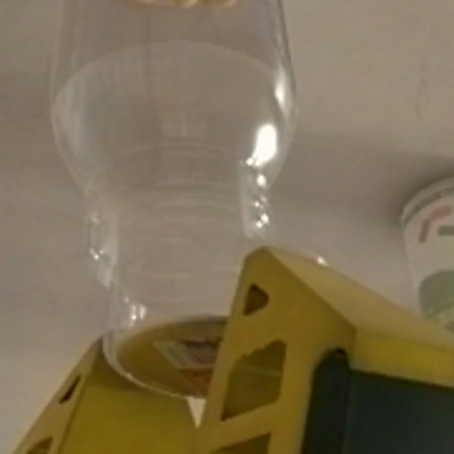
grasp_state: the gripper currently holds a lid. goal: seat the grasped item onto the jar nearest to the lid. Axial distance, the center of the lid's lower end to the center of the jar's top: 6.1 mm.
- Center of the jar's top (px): [179, 264]
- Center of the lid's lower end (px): [224, 285]
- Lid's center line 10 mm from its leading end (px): [221, 337]
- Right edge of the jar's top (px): [272, 259]
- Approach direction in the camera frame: [-0.10, -0.83, 0.55]
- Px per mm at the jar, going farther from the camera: 2.5
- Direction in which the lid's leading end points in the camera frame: [0.03, -0.80, 0.59]
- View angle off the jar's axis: 62.8°
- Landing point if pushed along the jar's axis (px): [222, 254]
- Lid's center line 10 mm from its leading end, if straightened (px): [229, 338]
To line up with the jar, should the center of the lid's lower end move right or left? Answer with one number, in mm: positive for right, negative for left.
-8
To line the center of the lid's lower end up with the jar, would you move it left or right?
Left
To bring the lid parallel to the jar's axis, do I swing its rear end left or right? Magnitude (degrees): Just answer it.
7.3° right
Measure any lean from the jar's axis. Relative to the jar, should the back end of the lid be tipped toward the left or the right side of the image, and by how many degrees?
Toward the right side, 7.3 degrees
